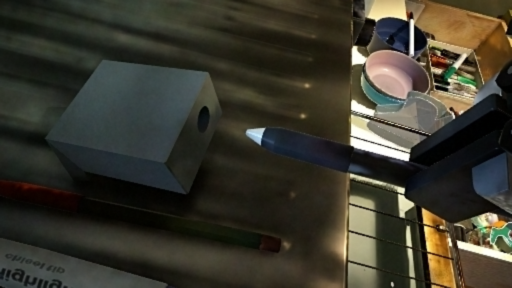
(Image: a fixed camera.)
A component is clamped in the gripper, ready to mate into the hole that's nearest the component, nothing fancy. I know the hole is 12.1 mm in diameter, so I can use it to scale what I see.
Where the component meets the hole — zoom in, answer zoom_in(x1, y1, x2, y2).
zoom_in(160, 70, 320, 230)
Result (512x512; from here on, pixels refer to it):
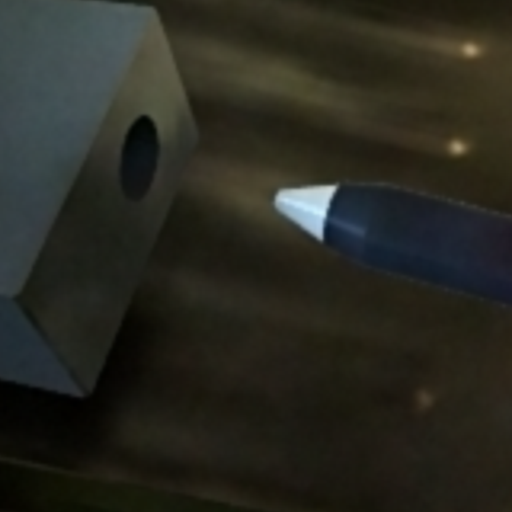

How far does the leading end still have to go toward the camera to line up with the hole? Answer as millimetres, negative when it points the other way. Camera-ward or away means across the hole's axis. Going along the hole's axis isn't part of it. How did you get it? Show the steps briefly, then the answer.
Leading end at [277, 199], hole at [140, 159]
Gap along the axis ≈ 20.1 mm
Pushed straight in, it lands at [139, 176]
Its miss has a component of 1.9 px away from the camera
Scale that way ≈ 3.05 px/mm
Offset = 1.9 / 3.05 = 0.6 mm
Answer: 0.6

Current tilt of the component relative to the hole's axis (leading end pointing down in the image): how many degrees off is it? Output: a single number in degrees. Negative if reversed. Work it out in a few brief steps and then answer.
Leading end at [277, 199]
20 mm back along its center line: [421, 237]
If it were straight, that would be at [425, 223]
The difference has a component of 14.7 px down in the image
At about 7.82 px/mm, that's 14.7 / 7.82 = 1.9 mm
Its rear end leans asin(1.9 / 20) = 5° that way, so its leading end points up in the image
Answer: -5

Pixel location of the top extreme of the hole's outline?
[146, 115]

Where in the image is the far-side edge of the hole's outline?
[157, 162]

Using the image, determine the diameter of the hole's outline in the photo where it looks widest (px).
88 px

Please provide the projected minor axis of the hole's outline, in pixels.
37 px

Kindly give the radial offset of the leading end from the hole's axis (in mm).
2.4 mm
